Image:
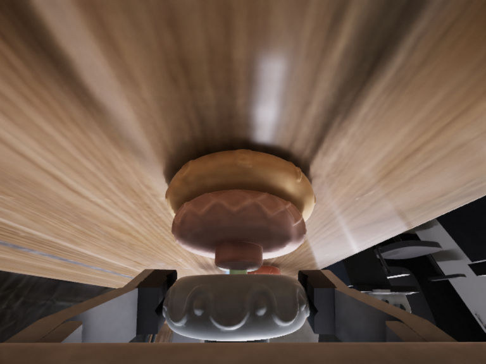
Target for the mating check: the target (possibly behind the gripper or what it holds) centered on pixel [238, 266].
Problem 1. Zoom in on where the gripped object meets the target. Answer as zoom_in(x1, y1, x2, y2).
zoom_in(120, 164, 320, 364)
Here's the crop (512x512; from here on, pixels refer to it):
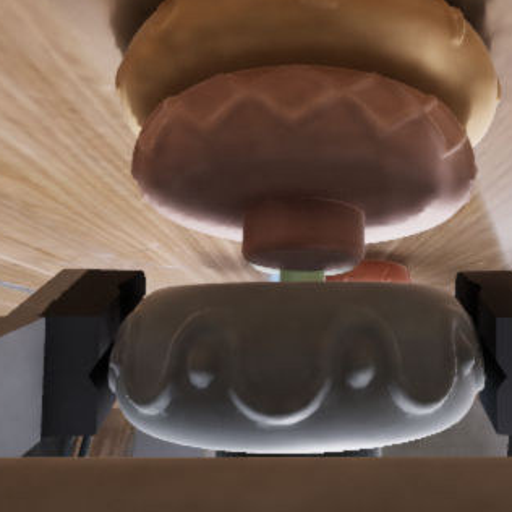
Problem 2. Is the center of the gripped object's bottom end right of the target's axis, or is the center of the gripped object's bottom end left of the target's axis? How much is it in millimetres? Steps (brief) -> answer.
Leading end at (300, 288), target at (303, 261)
Gap along the axis ≈ 5.4 mm
Pushed straight on, it lands at (301, 256)
Its miss has a component of 2.0 px left
Scale that way ≈ 4.91 px/mm
Offset = 2.0 / 4.91 = 0.4 mm
Answer: Left, 0.4 mm
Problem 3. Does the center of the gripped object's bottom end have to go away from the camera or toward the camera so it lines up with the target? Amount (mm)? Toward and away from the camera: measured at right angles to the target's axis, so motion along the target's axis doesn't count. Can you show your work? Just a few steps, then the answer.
Leading end at (300, 288), target at (303, 261)
Gap along the axis ≈ 5.4 mm
Pushed straight on, it lands at (301, 256)
Its miss has a component of 4.9 px toward the camera
Scale that way ≈ 1.03 px/mm
Offset = 4.9 / 1.03 = 4.8 mm
Answer: Away, 4.8 mm
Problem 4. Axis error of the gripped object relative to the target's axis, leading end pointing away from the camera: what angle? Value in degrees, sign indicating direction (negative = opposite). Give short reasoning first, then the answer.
If it were straight, the gripped object would be seen about 83° from end-on
It's seen about 88° from end-on
Its back end leans 88 - 83 = 5° away from the camera, so its leading end points toward the camera
Answer: -5
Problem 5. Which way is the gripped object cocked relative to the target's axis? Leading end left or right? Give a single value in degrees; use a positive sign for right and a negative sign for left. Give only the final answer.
-1
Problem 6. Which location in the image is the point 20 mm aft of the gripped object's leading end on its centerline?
(298, 432)
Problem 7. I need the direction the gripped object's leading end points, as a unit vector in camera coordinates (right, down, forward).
[-0.01, -0.83, 0.55]
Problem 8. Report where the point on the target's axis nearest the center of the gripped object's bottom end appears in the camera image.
(302, 292)
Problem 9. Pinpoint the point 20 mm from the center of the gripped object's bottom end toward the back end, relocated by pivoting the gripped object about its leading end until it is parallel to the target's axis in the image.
(295, 434)
